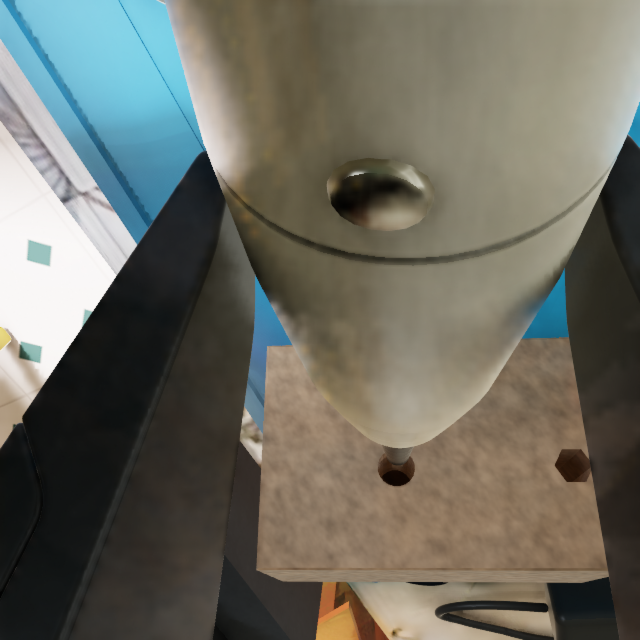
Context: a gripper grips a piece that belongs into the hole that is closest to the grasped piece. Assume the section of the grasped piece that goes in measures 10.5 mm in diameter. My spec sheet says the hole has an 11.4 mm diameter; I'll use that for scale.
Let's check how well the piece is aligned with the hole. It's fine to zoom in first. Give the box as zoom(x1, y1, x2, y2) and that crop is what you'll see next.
zoom(350, 410, 470, 530)
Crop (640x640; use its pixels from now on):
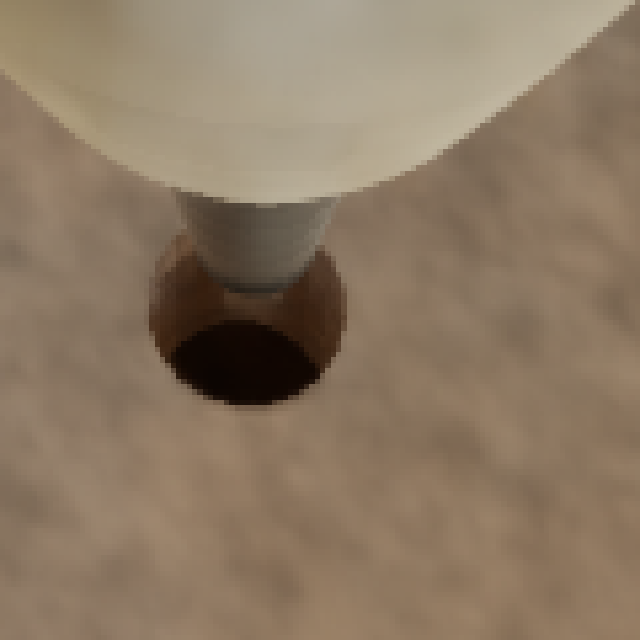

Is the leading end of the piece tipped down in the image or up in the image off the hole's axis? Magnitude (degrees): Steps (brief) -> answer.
Leading end at [254, 233]
30 mm back along its center line: [258, 68]
If it were straight, that would be at [263, 63]
The difference has a component of 4.8 px down in the image
At about 22.74 px/mm, that's 4.8 / 22.74 = 0.2 mm
Its rear end leans asin(0.2 / 30) = 0° that way
Answer: 0°

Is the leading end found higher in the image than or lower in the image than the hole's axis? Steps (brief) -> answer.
Leading end at [254, 233], hole at [246, 306]
Gap along the axis ≈ 26.5 mm
Pushed straight in, it lands at [248, 344]
Its miss has a component of 38.1 px down in the image
Scale that way ≈ 17.41 px/mm
Offset = 38.1 / 17.41 = 2.2 mm
Answer: Lower
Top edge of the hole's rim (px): [241, 208]
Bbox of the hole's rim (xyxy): [147, 209, 346, 406]
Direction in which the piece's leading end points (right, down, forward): [0.10, 0.42, 0.90]
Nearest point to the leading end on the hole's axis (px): [252, 190]
